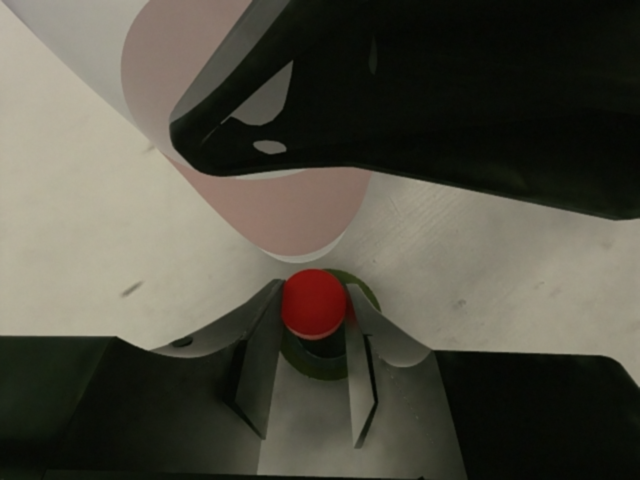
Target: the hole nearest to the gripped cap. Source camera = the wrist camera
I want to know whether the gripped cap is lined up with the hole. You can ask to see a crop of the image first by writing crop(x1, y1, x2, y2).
crop(240, 250, 400, 410)
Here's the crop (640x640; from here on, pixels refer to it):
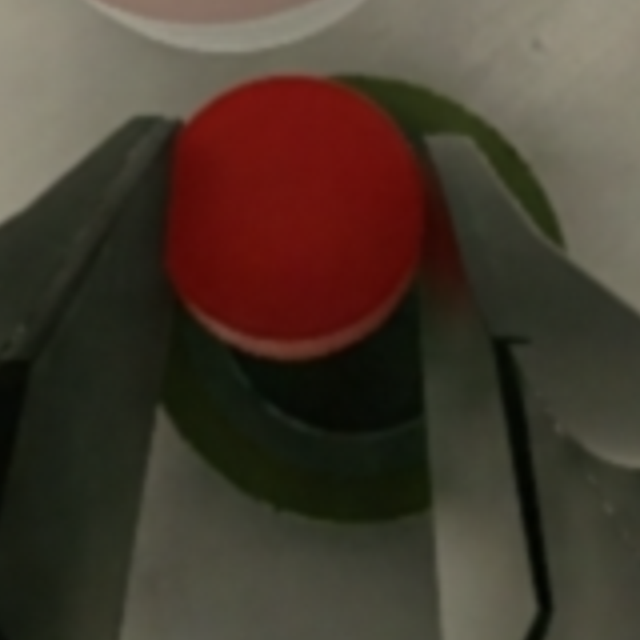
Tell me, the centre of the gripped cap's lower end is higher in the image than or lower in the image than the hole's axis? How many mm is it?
Higher, 8 mm
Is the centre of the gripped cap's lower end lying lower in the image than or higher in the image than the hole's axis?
Higher
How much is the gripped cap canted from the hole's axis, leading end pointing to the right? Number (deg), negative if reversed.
0
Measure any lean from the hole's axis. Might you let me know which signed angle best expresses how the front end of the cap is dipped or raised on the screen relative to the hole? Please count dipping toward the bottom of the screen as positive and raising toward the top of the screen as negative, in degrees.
+11°
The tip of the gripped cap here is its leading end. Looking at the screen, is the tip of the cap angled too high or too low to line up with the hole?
Too low
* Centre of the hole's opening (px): [352, 290]
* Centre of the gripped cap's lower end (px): [292, 223]
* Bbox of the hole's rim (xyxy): [213, 150, 493, 439]
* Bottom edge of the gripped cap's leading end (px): [290, 358]
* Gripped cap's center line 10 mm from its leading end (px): [288, 203]
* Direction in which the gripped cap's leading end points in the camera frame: [0.02, 0.43, 0.90]
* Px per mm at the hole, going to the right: 8.2
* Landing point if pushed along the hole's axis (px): [294, 225]
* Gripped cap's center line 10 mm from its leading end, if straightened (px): [287, 219]
